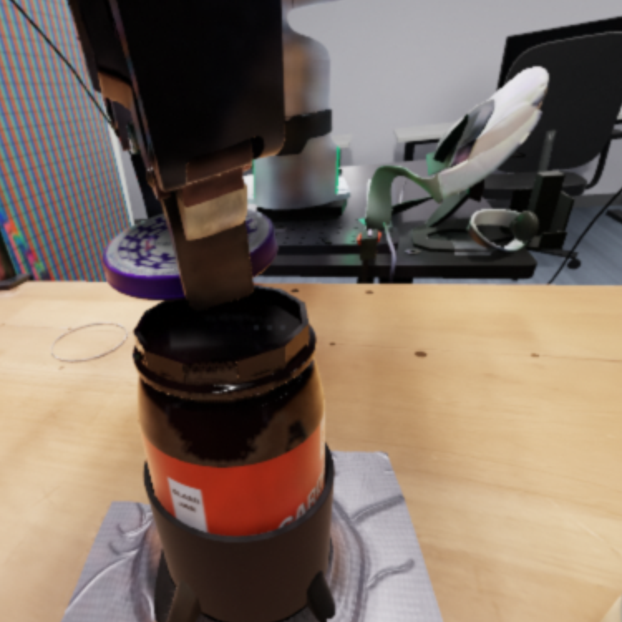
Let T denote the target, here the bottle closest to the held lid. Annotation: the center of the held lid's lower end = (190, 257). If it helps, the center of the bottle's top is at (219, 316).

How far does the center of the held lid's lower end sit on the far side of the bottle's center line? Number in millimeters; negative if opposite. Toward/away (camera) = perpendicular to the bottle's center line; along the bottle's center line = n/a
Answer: 27.8
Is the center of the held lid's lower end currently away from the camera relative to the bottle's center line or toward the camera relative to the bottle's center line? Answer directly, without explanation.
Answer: away
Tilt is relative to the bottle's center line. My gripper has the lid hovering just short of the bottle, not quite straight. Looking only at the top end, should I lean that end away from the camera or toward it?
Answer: Away from the camera.
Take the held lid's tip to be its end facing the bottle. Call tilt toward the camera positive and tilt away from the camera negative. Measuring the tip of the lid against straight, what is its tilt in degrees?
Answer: -6.0°
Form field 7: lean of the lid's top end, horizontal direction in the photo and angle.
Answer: Left, 1.9°
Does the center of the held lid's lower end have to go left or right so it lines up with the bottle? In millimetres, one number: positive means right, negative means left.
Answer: 7.9
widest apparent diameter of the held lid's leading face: 174 px
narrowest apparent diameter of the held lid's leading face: 71 px
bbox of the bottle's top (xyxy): [134, 283, 309, 363]
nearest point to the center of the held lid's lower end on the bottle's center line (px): (215, 279)
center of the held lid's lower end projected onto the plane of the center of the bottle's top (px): (194, 289)
